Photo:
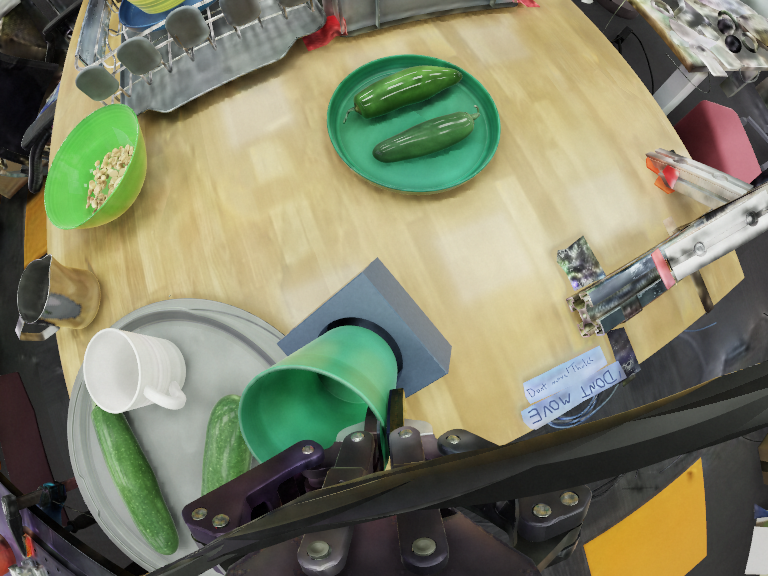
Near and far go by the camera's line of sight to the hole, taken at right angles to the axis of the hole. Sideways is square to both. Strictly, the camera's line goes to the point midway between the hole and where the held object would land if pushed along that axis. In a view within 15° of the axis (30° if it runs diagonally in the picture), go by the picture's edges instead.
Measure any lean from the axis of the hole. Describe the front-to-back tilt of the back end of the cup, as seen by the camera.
Leaning toward the camera

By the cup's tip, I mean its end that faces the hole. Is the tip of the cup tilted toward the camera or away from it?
away
